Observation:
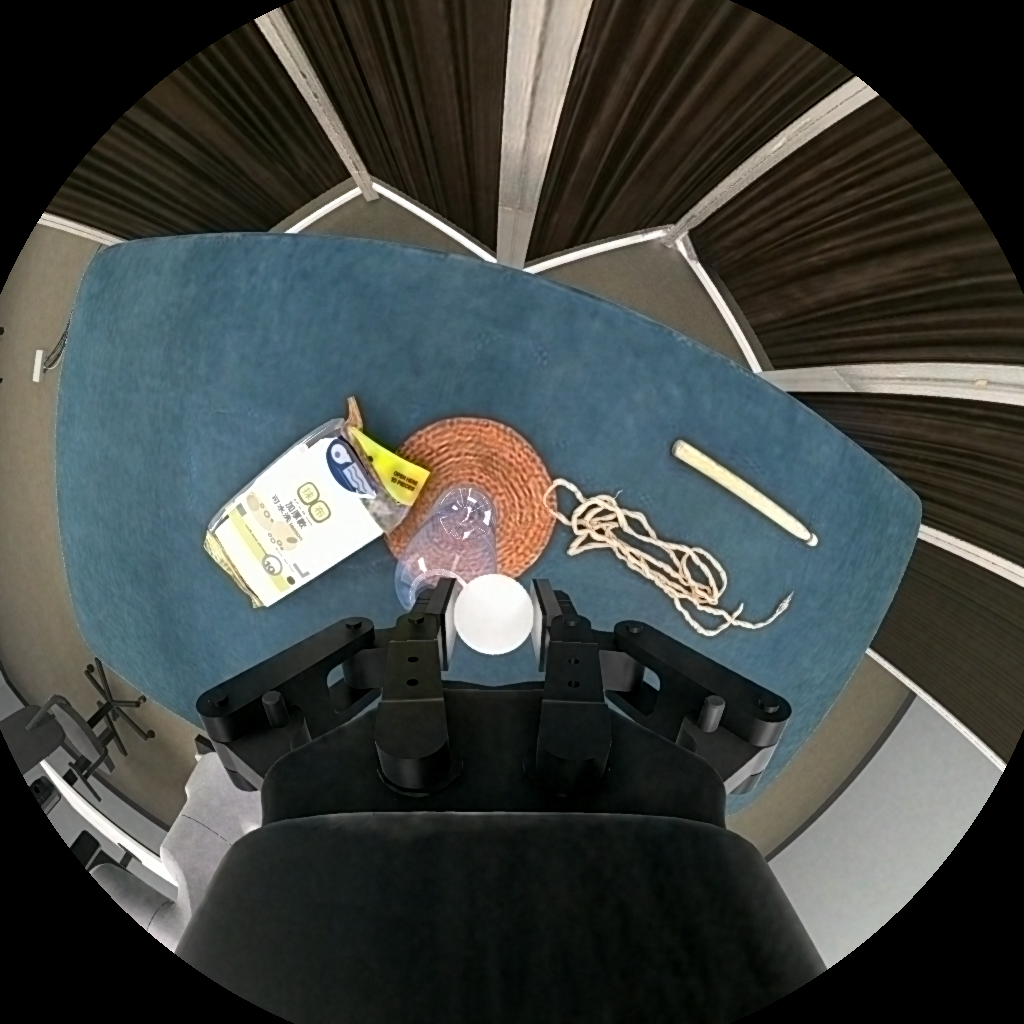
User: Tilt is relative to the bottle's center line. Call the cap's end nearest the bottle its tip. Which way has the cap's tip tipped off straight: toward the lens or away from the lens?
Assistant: Away from the lens, by 20°.
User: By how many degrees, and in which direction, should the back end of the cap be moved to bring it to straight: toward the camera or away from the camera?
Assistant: 20°, away from the camera
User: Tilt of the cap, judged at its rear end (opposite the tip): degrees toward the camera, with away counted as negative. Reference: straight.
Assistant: 20°
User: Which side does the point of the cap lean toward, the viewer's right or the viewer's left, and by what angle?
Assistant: The viewer's right, 3°
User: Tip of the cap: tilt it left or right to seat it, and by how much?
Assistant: Left by 3°
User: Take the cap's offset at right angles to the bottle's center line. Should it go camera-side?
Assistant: No.
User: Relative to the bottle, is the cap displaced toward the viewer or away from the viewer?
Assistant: Toward the viewer
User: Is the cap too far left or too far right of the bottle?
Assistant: right
